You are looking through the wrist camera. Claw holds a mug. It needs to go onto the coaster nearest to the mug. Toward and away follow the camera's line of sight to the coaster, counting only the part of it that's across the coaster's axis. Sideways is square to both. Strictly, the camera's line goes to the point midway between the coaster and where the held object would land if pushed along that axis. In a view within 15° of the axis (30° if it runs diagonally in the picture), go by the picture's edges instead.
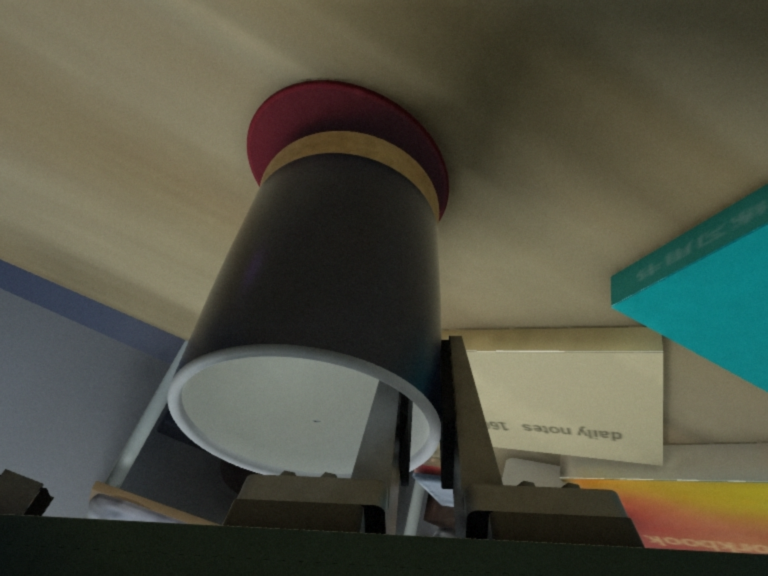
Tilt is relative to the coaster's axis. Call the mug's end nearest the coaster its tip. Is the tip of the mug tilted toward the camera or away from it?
away
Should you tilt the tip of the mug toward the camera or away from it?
toward
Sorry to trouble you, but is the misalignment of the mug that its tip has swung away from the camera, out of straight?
Yes
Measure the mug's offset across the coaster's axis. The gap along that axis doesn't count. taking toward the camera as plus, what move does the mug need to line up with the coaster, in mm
+4.0 mm
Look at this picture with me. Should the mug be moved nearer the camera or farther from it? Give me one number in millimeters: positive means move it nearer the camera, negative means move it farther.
+4.0 mm
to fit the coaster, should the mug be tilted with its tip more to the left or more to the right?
right
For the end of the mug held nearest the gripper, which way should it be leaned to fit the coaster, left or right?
left
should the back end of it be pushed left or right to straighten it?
left
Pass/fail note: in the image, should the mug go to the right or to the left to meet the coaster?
To the left
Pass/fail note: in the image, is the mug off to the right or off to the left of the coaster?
Off to the right
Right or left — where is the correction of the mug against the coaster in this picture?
Left
